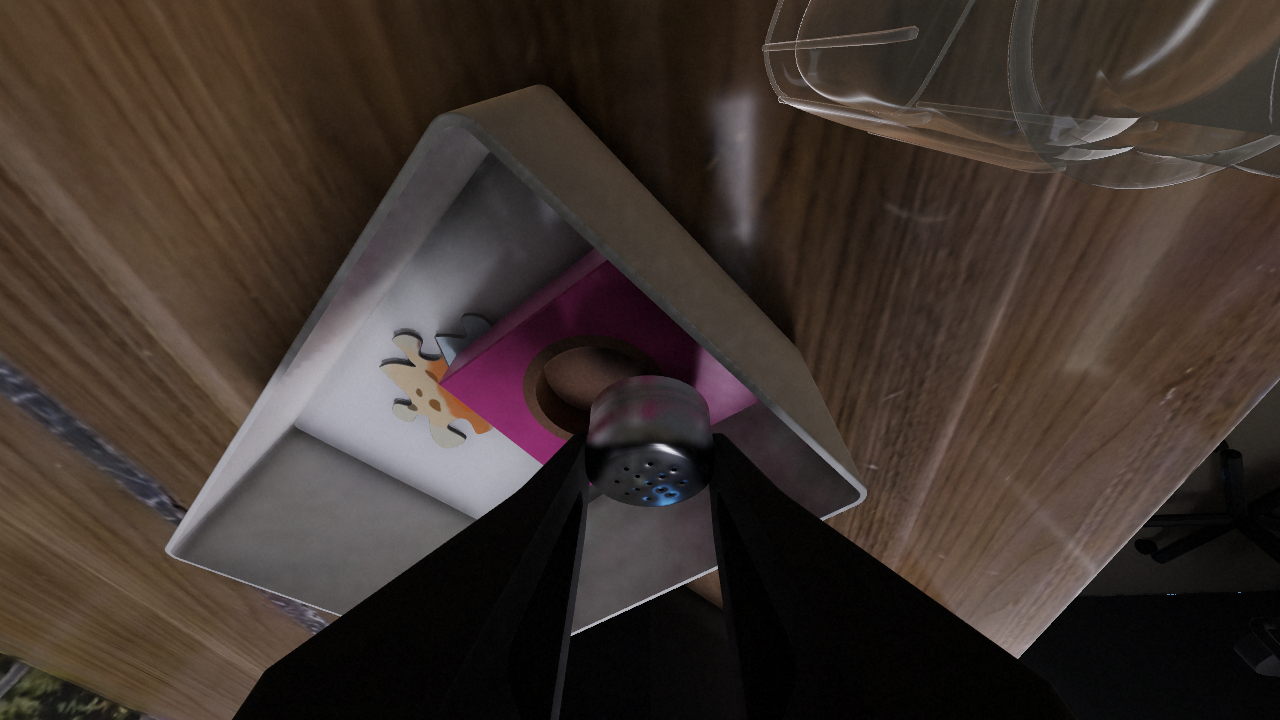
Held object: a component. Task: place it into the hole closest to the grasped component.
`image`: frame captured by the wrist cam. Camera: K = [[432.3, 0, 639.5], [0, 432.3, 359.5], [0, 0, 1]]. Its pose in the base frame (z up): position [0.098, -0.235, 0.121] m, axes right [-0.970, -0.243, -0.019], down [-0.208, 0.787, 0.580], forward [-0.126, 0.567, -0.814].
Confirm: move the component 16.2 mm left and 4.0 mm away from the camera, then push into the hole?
Not yet. Tilt the component's rear end 8 degrees towards the camera, pivoting on its leading end. Then make that move, and push it straight in.

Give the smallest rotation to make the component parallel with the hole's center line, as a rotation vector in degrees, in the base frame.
[7, 2, 0]

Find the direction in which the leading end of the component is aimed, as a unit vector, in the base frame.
[0.03, -0.13, -0.99]

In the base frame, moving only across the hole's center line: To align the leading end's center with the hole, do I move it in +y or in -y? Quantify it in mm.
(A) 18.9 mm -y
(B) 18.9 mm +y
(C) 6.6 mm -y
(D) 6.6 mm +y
D
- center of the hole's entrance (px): (596, 396)
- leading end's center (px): (649, 416)
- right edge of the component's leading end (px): (708, 420)
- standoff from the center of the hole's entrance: 11.5 mm
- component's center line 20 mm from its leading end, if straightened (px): (649, 472)
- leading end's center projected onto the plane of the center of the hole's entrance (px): (649, 390)
